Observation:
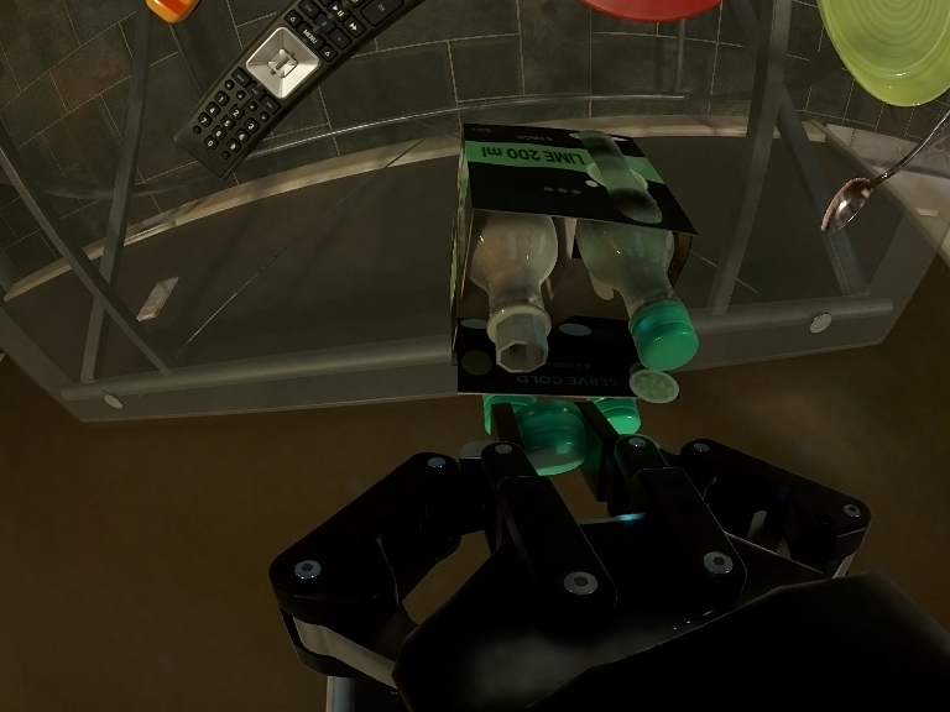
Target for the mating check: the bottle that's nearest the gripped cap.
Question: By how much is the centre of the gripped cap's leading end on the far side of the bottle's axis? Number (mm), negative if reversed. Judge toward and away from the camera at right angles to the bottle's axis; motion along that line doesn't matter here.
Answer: 2.5
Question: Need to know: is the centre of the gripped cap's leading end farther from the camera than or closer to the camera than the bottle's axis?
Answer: Farther
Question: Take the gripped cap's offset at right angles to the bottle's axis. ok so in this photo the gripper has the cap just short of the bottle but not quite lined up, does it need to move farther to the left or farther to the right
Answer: farther to the left
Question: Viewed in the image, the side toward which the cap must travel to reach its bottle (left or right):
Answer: Left
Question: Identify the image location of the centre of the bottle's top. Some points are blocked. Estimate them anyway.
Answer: (522, 357)
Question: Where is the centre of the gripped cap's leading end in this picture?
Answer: (545, 418)
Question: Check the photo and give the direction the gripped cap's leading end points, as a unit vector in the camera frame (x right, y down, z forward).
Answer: [-0.03, -0.79, 0.62]
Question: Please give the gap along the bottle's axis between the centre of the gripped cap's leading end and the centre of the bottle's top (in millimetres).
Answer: 26.8
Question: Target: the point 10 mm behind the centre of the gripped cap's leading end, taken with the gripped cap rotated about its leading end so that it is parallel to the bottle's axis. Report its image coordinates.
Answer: (548, 443)
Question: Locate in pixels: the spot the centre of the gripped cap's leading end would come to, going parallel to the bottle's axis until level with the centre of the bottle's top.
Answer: (537, 359)
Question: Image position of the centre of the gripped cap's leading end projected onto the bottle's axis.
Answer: (528, 416)
